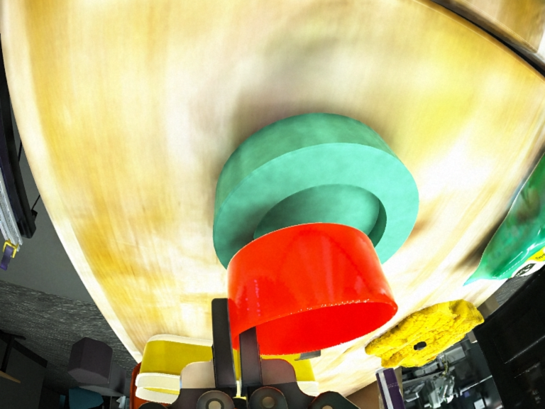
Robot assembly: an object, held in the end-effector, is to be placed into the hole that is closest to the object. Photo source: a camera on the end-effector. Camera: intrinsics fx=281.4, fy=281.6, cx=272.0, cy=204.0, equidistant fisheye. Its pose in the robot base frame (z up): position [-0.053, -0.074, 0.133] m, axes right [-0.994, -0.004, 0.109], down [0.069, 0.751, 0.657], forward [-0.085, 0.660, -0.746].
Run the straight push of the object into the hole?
No. Swing the object's back end 7° toward the viewer, pivoting on its leading end. Move the object 14 mm to the right and 11 mm away from the viewer. Then push it straight in.
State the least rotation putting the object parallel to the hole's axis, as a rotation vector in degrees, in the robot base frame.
[7, 1, 0]
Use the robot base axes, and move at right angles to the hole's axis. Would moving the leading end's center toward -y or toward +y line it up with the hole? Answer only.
+y
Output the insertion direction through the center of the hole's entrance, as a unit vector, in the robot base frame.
[0.00, 0.00, -1.00]
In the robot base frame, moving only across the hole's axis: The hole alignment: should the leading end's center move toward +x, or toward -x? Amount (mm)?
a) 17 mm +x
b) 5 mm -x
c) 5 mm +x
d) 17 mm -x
d
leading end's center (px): (300, 266)
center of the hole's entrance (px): (322, 239)
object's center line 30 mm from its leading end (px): (313, 325)
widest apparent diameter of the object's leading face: 147 px
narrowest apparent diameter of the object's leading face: 71 px
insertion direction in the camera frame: [-0.11, -0.66, 0.75]
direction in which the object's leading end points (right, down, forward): [-0.13, -0.74, 0.66]
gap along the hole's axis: 22 mm
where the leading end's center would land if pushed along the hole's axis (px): (293, 233)
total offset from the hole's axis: 18 mm
